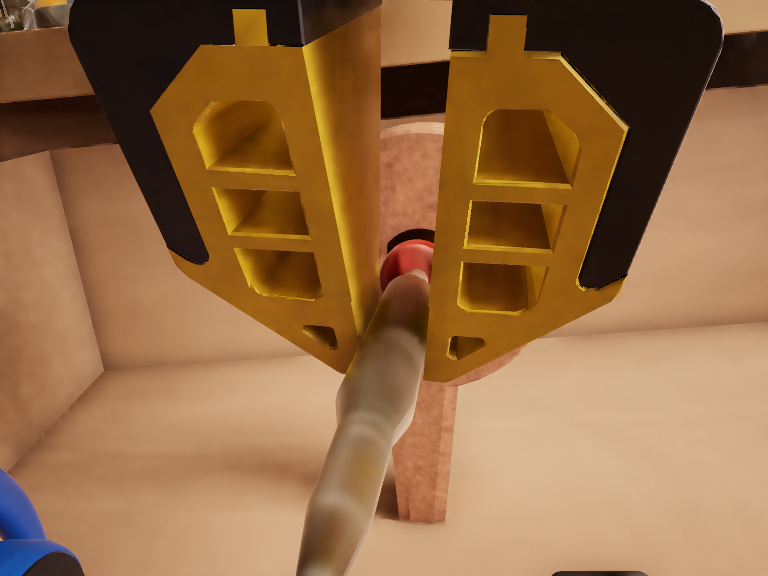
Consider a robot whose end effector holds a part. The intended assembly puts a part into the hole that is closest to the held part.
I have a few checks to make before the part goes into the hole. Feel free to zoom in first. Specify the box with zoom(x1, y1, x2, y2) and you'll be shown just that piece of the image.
zoom(230, 120, 500, 390)
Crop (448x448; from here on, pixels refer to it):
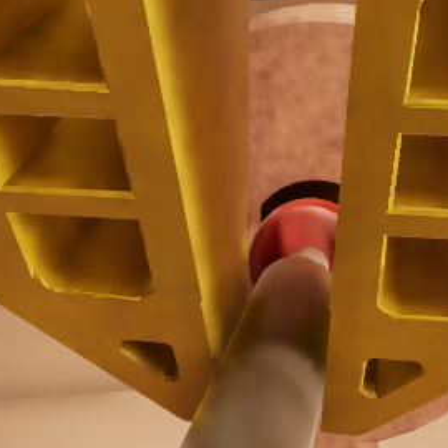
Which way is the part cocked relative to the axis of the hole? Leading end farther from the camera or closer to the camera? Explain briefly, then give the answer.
If it were straight, the part would be seen about 19° from end-on
It's seen about 15° from end-on
Its rear end leans 19 - 15 = 4° closer to the camera, so its leading end points farther from the camera
=> Farther
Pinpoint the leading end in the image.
[311, 254]
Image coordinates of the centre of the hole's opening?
[315, 247]
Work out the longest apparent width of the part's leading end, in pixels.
118
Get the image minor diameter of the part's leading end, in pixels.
113
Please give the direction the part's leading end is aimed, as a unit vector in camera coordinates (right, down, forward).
[0.13, -0.27, 0.95]
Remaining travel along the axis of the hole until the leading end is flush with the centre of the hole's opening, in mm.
4.5 mm
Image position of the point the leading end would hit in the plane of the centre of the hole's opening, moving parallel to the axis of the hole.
[313, 244]
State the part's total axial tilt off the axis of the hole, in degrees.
4
